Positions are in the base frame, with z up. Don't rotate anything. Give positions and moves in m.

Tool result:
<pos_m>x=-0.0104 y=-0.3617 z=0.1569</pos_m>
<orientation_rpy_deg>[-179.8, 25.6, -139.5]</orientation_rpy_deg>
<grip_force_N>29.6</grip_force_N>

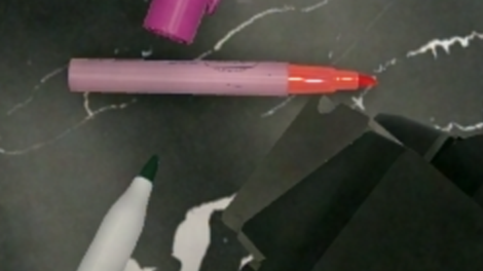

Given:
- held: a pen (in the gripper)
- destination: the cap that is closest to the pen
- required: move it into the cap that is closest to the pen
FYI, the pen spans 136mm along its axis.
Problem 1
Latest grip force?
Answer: 29.6 N
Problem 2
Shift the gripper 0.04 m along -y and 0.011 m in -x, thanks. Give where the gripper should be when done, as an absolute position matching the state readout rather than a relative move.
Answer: x=-0.0214 y=-0.4017 z=0.1569
